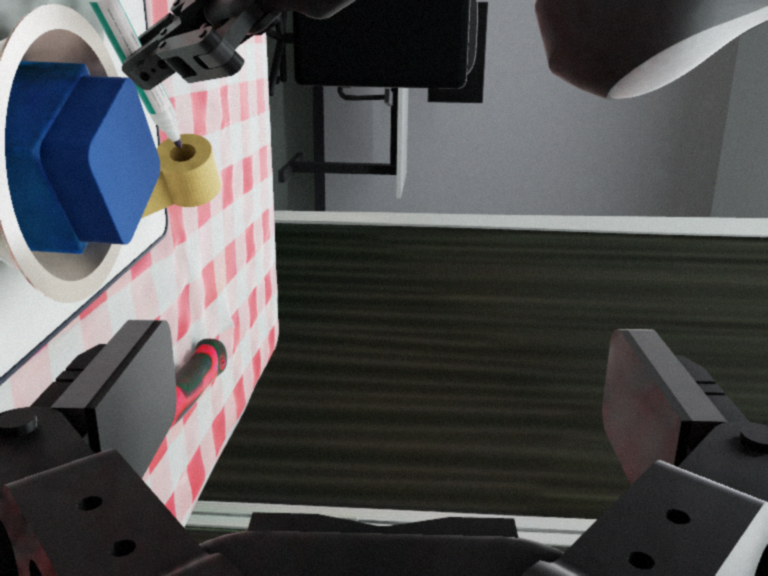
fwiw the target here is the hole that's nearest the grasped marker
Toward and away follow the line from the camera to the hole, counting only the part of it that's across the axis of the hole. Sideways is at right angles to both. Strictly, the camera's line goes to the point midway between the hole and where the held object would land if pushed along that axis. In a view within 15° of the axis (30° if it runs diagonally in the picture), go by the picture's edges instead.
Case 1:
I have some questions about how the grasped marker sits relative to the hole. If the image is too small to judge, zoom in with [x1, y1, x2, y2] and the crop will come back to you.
[130, 80, 230, 180]
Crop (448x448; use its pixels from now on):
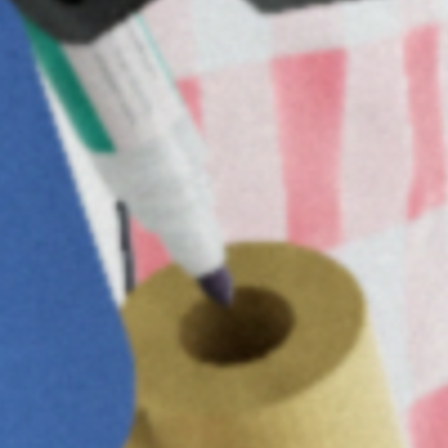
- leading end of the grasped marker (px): (227,304)
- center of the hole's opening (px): (236,325)
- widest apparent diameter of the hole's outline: 119 px
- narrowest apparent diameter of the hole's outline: 76 px
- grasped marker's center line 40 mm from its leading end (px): (119,97)
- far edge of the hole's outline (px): (224,289)
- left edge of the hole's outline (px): (178,341)
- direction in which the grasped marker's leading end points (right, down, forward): [0.20, 0.62, 0.76]
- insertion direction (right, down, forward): [0.03, 0.62, 0.79]
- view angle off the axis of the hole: 50.5°
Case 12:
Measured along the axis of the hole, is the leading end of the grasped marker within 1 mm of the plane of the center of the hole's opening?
no
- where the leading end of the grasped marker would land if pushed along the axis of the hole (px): (235,327)
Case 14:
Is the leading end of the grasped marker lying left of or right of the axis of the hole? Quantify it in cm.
left, 0.02 cm
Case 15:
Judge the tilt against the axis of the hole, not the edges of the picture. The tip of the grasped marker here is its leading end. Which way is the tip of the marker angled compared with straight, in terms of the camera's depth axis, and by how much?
Toward the camera, 4.6°
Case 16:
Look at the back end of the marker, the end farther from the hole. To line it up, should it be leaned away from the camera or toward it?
Toward it
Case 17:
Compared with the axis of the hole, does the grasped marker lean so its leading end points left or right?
right
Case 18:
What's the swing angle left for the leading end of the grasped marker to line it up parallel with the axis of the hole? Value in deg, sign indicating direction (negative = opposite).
8.5
